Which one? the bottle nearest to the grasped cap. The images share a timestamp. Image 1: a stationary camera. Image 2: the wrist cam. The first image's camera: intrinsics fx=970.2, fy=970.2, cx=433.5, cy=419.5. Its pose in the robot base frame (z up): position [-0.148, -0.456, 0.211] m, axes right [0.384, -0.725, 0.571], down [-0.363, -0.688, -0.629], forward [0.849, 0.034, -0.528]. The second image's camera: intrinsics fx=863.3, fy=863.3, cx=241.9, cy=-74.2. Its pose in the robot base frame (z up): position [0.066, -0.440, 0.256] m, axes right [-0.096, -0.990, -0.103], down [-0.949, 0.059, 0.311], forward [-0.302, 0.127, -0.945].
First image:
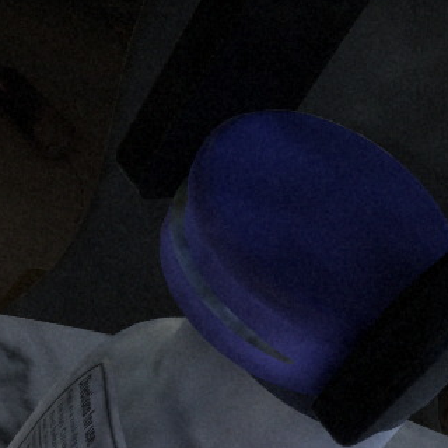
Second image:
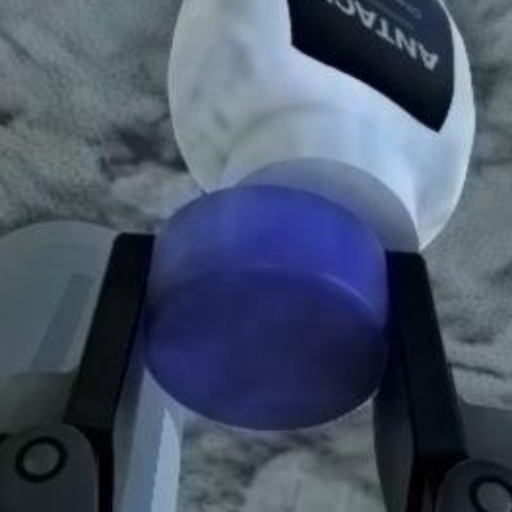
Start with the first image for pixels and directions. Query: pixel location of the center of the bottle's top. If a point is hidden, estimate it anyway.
[317, 337]
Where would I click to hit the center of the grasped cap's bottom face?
[294, 282]
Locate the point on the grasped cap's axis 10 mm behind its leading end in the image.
[324, 235]
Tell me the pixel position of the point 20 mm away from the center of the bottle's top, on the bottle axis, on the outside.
[393, 237]
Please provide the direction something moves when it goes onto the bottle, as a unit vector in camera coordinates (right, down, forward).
[-0.57, 0.63, 0.53]
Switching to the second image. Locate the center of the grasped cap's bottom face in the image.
[268, 272]
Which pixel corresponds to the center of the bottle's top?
[313, 250]
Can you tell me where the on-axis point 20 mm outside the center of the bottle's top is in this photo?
[310, 341]
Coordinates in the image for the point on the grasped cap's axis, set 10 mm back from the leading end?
[266, 325]
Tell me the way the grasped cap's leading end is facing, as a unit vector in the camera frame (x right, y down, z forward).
[0.06, -0.47, 0.88]
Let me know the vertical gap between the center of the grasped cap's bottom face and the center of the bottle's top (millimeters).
4
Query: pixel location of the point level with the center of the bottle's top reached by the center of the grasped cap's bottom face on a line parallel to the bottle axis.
[270, 254]
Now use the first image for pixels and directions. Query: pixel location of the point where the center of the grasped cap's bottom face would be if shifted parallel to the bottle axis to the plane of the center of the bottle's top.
[278, 304]
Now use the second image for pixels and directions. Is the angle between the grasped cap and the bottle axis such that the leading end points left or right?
Left
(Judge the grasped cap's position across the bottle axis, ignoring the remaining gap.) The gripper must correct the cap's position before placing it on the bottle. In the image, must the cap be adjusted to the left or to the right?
To the right
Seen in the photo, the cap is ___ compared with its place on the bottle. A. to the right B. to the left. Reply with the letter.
B
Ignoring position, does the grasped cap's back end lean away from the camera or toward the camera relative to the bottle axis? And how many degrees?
10 deg away
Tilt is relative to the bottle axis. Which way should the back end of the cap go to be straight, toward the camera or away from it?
Toward the camera, by 10°.
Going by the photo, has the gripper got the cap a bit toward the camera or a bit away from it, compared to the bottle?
A bit away from the camera, 2 mm.
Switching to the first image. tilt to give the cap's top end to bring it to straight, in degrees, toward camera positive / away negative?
-10°
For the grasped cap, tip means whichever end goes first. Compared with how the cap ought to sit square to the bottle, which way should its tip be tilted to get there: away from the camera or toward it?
Toward it
